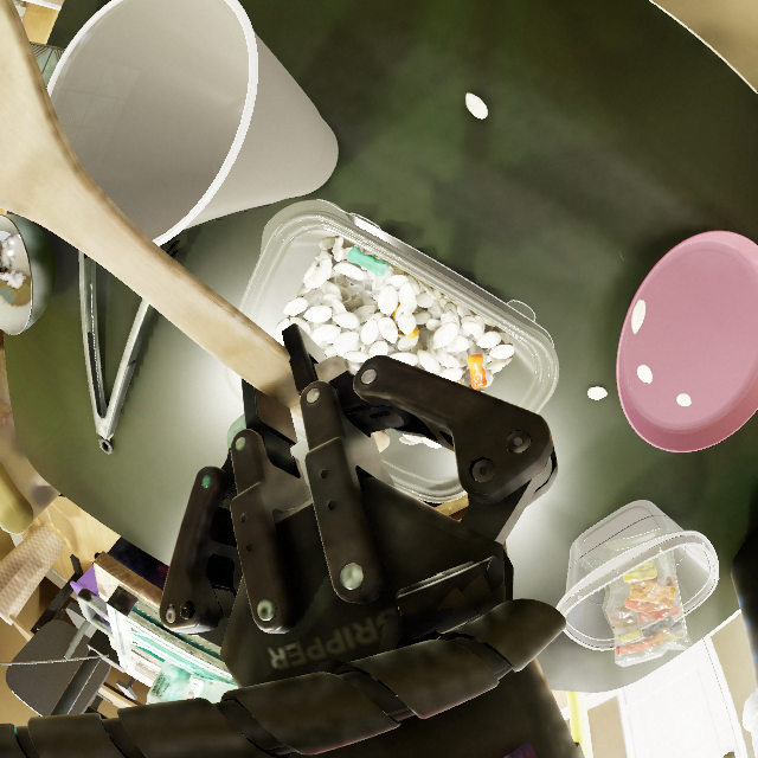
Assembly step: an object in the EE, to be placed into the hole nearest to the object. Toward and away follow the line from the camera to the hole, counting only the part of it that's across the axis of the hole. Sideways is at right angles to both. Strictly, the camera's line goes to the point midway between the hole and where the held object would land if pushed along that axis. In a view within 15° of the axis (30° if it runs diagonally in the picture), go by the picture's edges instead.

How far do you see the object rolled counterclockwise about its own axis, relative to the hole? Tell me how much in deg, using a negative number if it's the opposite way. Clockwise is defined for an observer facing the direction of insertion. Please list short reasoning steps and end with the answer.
Across its leading end, its midline runs from (369, 452) to (384, 441)
Matched to the hole, that would run from (368, 451) to (385, 443)
So it's rolled about 12° counterclockwise
Final answer: 12
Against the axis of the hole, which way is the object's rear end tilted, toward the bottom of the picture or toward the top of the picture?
Down
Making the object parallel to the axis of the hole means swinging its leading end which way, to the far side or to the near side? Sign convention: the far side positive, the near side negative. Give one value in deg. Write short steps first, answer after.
If it were straight, the object would be seen about 47° from end-on
It's seen about 24° from end-on
Its rear end leans 47 - 24 = 23° to the near side, so its leading end points to the far side
Final answer: -23
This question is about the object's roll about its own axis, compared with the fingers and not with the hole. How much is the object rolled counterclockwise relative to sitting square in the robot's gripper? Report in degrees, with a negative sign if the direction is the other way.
7
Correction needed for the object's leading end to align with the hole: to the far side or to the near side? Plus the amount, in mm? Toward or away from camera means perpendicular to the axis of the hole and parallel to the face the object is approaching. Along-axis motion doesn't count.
Near side, 4.7 mm
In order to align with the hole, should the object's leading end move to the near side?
Yes
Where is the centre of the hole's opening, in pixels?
(454, 513)
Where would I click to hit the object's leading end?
(376, 447)
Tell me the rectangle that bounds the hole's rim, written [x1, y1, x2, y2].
[437, 498, 472, 528]
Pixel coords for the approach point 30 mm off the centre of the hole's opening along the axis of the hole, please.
(437, 499)
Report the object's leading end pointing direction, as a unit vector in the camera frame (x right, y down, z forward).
[0.34, 0.38, 0.86]
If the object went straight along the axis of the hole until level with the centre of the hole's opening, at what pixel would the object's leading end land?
(450, 510)
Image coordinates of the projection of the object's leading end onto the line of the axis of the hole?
(380, 450)
